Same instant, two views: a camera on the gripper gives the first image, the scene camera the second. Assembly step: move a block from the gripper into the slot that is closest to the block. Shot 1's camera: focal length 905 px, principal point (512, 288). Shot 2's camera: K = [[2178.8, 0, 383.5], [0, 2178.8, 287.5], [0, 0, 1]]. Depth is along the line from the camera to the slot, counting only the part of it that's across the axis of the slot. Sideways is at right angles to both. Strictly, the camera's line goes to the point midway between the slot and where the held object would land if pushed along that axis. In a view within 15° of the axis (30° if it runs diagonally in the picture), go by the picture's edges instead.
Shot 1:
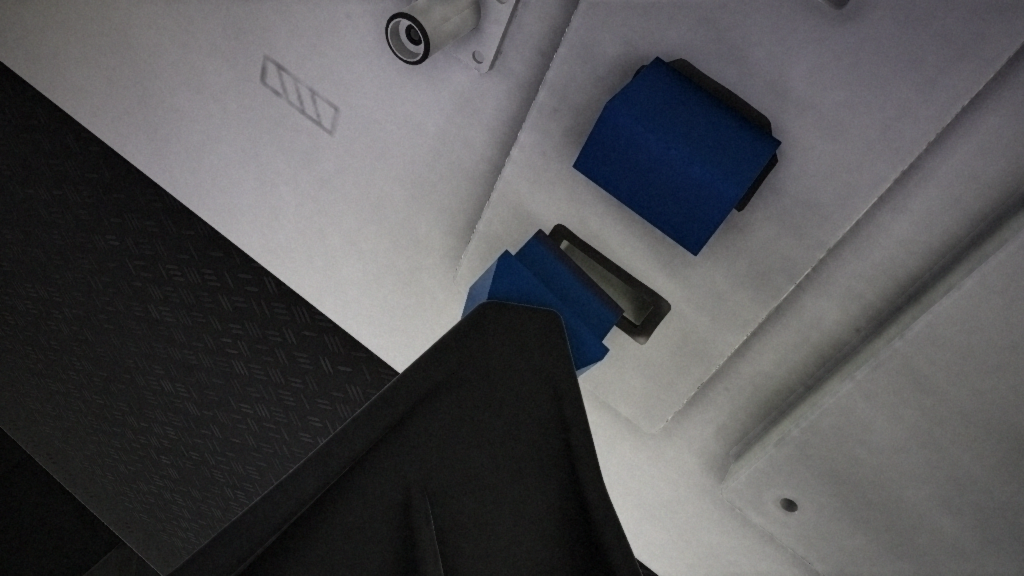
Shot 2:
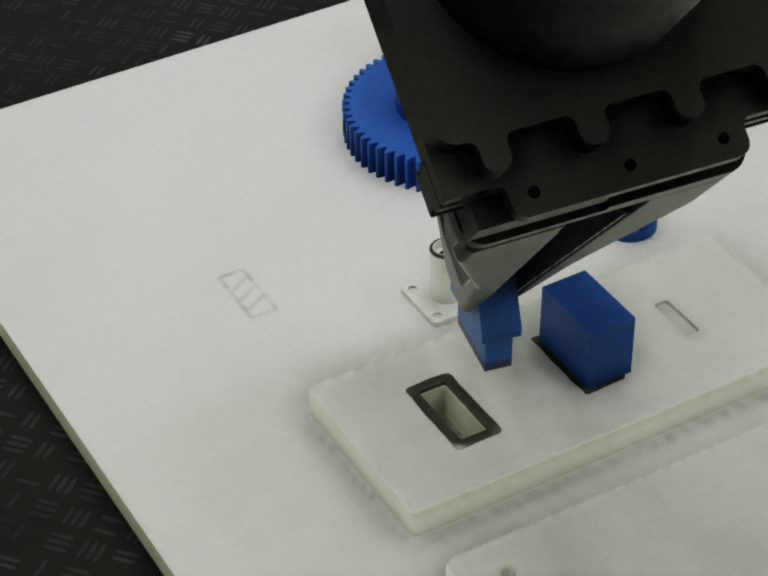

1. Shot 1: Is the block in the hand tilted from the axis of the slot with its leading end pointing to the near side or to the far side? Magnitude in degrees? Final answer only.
Far side, 1°
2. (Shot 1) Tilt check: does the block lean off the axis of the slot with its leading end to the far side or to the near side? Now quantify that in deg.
Far side, 1°
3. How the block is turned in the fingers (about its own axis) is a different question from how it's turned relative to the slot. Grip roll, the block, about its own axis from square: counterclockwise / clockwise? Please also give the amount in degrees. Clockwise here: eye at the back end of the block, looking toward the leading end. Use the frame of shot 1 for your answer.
Clockwise, 6°
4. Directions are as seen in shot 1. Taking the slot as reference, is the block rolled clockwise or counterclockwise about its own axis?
Clockwise
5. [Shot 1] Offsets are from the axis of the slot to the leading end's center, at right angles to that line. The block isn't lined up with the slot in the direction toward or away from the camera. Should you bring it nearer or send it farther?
Farther
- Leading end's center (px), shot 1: (571, 279)
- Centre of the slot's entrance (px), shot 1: (600, 284)
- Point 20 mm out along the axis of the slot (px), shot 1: (543, 352)
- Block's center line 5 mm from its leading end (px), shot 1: (556, 297)
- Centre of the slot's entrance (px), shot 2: (452, 410)
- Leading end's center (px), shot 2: (484, 343)
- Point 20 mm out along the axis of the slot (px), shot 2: (452, 343)
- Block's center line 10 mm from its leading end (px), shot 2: (485, 310)
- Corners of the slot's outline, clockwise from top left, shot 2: (417, 391), (445, 380), (488, 428), (460, 440)
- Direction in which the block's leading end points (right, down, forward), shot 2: [0.00, 0.78, 0.62]
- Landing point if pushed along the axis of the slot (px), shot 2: (483, 387)
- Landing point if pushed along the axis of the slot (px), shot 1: (609, 236)
